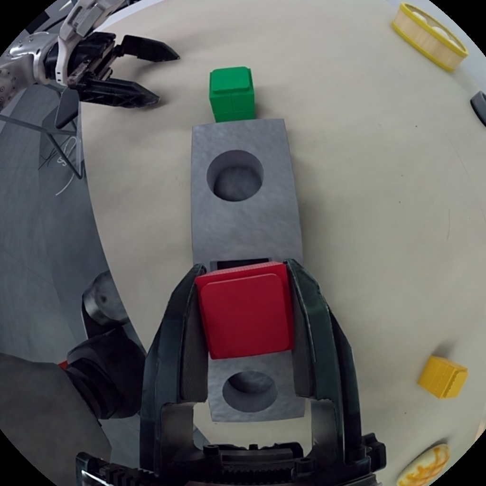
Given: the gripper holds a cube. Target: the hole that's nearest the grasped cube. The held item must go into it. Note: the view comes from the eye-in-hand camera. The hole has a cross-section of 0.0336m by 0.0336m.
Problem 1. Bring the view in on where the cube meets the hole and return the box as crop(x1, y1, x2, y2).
crop(170, 250, 320, 400)
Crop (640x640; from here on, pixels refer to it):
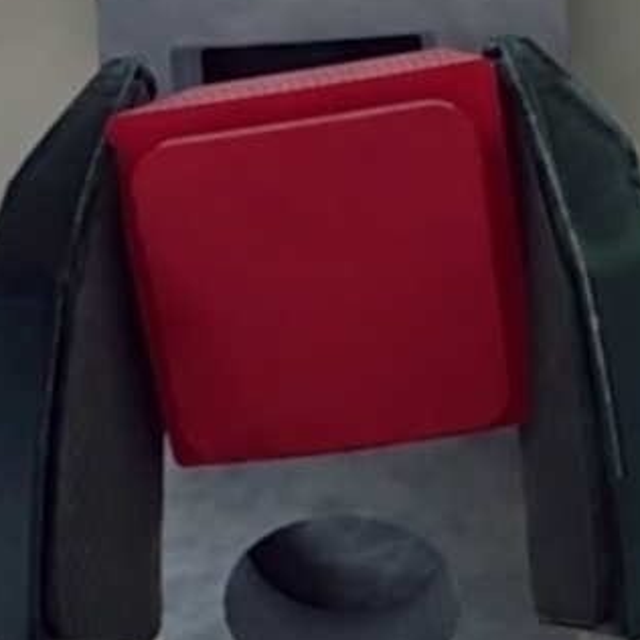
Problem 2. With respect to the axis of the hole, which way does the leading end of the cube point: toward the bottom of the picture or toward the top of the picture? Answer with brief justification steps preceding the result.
Leading end at (339, 195)
30 mm back along its center line: (330, 256)
If it were straight, that would be at (333, 246)
The difference has a component of 9.9 px toward the bottom of the picture
At about 10.75 px/mm, that's 9.9 / 10.75 = 0.9 mm
Its tail end leans asin(0.9 / 30) = 2° that way, so its leading end points toward the top of the picture
Answer: Up
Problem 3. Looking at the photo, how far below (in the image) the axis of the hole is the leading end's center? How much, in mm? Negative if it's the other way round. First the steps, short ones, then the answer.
Leading end at (339, 195), hole at (310, 171)
Gap along the axis ≈ 2.5 mm
Pushed straight in, it lands at (339, 192)
Its miss has a component of 21.0 px toward the bottom of the picture
Scale that way ≈ 7.86 px/mm
Offset = 21.0 / 7.86 = 2.7 mm
Answer: 2.7
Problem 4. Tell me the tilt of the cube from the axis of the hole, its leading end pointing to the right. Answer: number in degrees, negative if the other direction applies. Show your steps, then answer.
Leading end at (339, 195)
30 mm back along its center line: (330, 256)
If it were straight, that would be at (333, 246)
The difference has a component of 3.6 px to the left
At about 11.19 px/mm, that's 3.6 / 11.19 = 0.3 mm
Its tail end leans asin(0.3 / 30) = 1° that way, so its leading end points to the right
Answer: 1
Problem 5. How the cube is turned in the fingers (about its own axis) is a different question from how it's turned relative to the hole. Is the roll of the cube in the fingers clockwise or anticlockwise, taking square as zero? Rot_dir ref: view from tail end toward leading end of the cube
Anticlockwise
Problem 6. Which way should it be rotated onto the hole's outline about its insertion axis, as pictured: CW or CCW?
CW
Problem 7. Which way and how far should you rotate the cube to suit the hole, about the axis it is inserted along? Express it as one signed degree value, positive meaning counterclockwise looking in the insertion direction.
-5°
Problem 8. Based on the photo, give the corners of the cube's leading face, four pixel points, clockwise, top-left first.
(191, 88), (447, 46), (485, 295), (234, 332)
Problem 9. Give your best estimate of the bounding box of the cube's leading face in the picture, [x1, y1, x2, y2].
[191, 46, 485, 332]
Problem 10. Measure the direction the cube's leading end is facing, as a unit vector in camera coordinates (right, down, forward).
[0.06, 0.07, 1.00]
